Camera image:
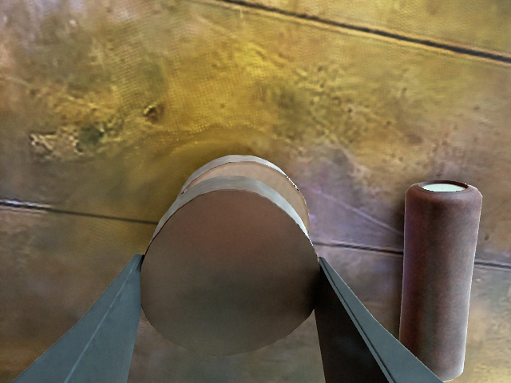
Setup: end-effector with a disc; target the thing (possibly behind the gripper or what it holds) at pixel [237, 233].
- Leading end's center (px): (229, 255)
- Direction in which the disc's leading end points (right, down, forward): [-0.07, -0.33, 0.94]
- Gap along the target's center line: 2.2 cm
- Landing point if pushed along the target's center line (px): (228, 233)
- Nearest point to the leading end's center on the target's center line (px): (240, 254)
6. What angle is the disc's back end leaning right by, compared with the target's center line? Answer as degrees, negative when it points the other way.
-1.5
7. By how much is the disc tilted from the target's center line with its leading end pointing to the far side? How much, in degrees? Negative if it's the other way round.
-3.0
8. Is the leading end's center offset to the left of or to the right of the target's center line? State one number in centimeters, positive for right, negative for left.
-0.4
